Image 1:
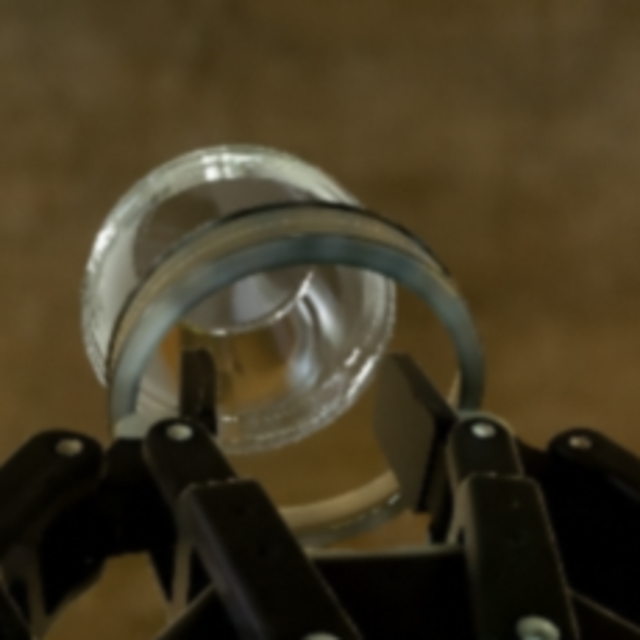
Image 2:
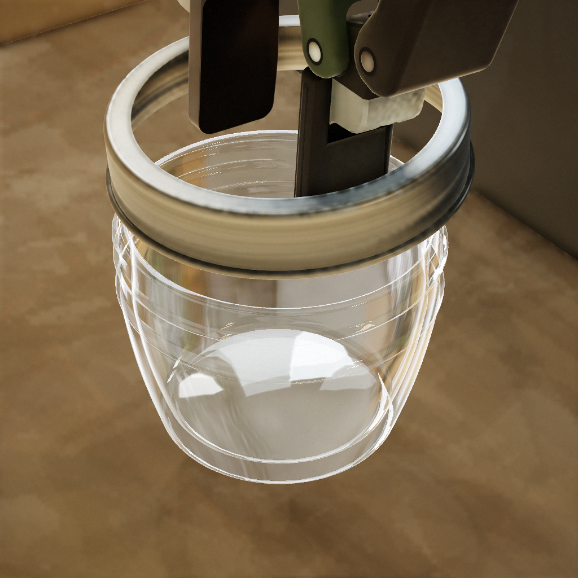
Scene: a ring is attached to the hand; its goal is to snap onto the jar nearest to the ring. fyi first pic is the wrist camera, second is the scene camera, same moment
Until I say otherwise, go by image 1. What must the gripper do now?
Swing the ring's back end 4° closer to the camera, pivoting on its leading end. Move the ring 8 mm left and 7 mm closer to the camera. Then slide it straight on.

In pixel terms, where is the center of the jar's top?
[243, 321]

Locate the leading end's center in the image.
[292, 375]

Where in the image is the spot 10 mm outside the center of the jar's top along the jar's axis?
[246, 338]

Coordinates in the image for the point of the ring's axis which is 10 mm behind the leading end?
[298, 399]

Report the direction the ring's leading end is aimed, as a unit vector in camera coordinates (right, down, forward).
[0.04, -0.42, 0.91]

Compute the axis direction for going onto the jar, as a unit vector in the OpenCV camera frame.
[0.04, -0.35, 0.94]

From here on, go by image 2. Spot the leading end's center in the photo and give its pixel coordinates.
[290, 165]

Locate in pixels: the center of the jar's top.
[280, 213]

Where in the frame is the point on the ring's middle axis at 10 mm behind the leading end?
[287, 130]

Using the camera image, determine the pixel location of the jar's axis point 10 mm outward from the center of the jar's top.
[281, 180]

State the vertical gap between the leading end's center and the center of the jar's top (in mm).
21

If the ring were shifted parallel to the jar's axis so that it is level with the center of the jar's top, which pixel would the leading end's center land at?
[288, 238]

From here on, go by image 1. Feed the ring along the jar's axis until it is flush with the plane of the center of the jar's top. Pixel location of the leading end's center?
[279, 337]
